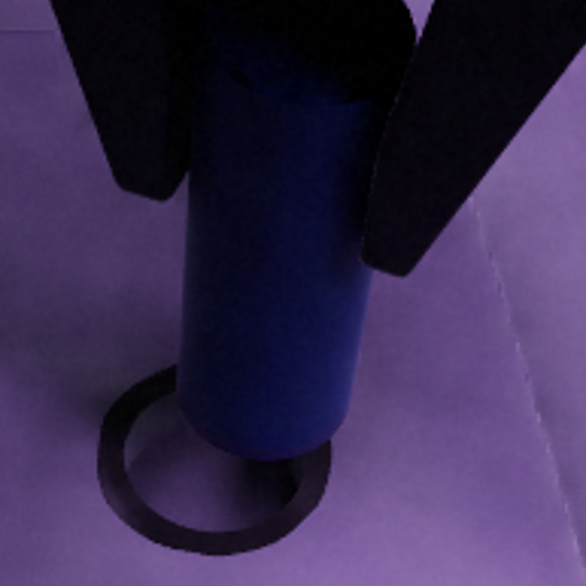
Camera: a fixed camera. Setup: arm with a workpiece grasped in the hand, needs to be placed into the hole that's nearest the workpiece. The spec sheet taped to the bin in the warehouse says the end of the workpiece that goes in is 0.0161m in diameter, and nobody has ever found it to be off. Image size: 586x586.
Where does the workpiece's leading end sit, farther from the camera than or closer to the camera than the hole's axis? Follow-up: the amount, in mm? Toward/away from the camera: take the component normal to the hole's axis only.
3 mm farther
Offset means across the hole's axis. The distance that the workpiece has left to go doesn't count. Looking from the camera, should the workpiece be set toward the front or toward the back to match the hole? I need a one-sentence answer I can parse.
It should be set toward the front.
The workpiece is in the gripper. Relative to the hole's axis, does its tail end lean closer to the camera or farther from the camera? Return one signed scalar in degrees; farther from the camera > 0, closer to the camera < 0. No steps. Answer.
0
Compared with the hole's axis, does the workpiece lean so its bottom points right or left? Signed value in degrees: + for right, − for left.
1
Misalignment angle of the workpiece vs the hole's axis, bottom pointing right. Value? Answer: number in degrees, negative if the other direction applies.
1
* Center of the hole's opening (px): (216, 453)
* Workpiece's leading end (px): (264, 390)
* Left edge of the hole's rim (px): (124, 442)
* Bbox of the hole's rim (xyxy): [123, 379, 306, 532]
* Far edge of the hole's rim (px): (227, 379)
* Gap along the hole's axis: 8 mm
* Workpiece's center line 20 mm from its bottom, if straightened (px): (284, 263)
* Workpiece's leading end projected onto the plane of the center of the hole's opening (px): (257, 433)
